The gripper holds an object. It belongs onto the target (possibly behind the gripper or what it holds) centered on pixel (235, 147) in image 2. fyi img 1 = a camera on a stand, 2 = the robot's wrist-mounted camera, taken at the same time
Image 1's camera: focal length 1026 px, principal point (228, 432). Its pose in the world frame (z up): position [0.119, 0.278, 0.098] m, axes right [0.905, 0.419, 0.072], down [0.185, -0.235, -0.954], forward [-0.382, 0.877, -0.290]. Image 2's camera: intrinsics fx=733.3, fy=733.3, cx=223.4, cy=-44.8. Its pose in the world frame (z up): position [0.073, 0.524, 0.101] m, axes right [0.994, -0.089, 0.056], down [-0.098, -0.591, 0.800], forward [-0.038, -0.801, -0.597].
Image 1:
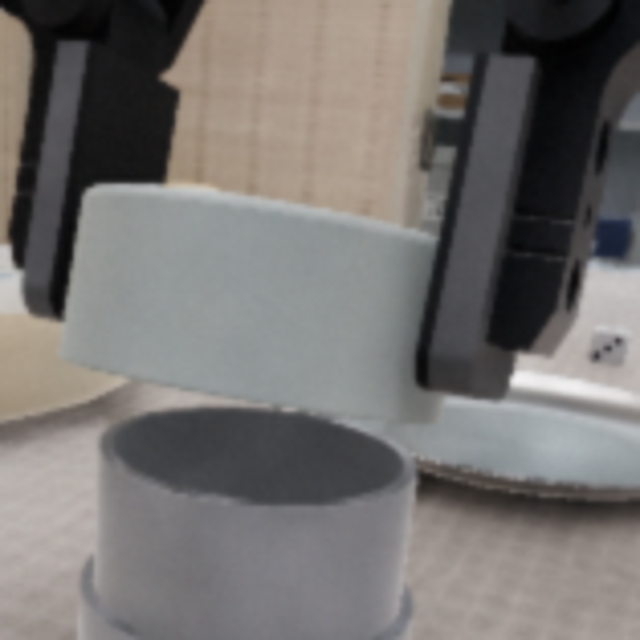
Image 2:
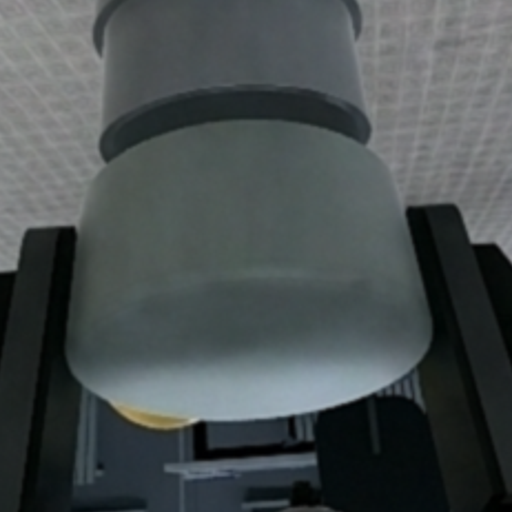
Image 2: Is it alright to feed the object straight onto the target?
Not yet. Tilt the object's back end 12° further from the camera, pivoting on its leading end. Shift the object 4.6 mm nearer to the camera. Then push it straight on.

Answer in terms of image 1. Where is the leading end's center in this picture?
(248, 388)

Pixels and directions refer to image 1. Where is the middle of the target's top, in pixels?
(258, 448)

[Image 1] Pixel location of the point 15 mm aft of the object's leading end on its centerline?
(268, 278)

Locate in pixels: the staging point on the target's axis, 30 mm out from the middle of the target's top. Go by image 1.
(276, 234)

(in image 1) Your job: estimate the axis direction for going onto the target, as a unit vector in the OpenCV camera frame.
[-0.07, 0.95, 0.29]

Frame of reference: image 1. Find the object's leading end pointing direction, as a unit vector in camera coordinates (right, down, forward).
[-0.17, 0.98, 0.10]

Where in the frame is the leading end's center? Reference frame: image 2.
(240, 214)

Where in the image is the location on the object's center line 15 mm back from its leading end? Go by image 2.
(246, 308)

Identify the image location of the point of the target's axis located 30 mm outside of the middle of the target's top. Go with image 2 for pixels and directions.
(249, 349)

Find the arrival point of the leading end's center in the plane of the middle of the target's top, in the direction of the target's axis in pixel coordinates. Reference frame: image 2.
(236, 157)

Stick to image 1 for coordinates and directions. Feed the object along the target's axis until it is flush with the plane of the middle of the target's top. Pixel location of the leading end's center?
(243, 456)
